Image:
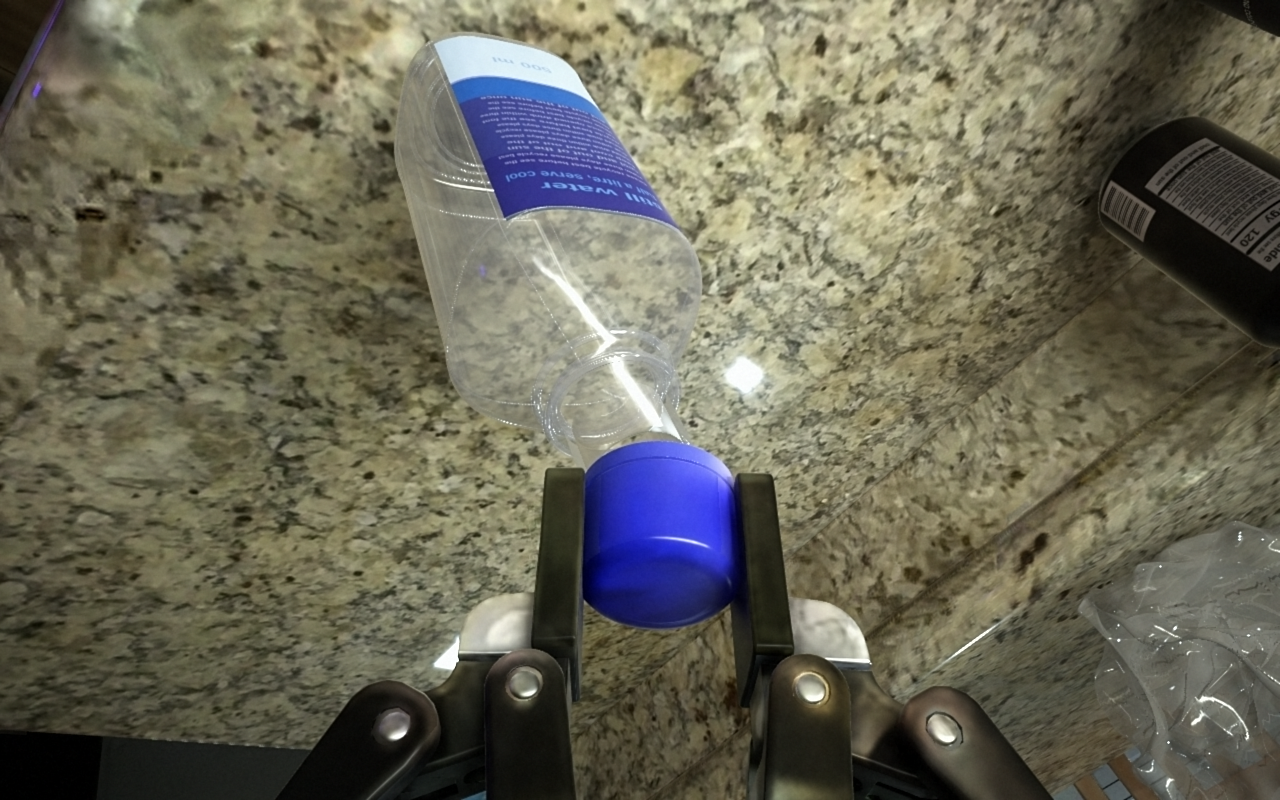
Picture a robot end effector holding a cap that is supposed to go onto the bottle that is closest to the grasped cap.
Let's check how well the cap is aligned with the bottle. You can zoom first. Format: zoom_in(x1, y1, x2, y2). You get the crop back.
zoom_in(490, 270, 830, 610)
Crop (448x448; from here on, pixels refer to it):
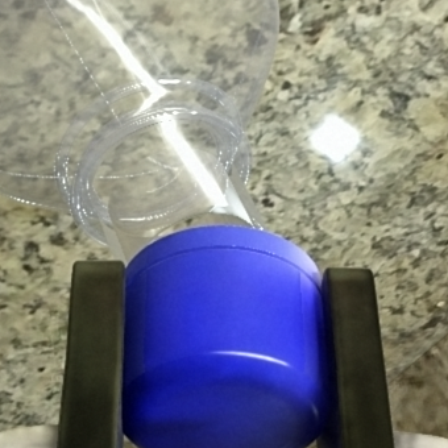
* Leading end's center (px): [220, 292]
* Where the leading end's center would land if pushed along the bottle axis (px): [194, 233]
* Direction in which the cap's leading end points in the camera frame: [0.01, -0.71, 0.71]
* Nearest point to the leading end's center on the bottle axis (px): [223, 320]
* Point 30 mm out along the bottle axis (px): [263, 410]
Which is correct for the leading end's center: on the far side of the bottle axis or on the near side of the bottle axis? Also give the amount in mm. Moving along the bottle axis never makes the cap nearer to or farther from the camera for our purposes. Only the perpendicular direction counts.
Near side, 6.9 mm
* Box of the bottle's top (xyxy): [124, 205, 268, 313]
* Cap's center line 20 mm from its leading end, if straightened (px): [268, 398]
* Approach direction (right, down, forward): [-0.32, -0.66, 0.68]
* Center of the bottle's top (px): [197, 261]
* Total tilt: 19 deg
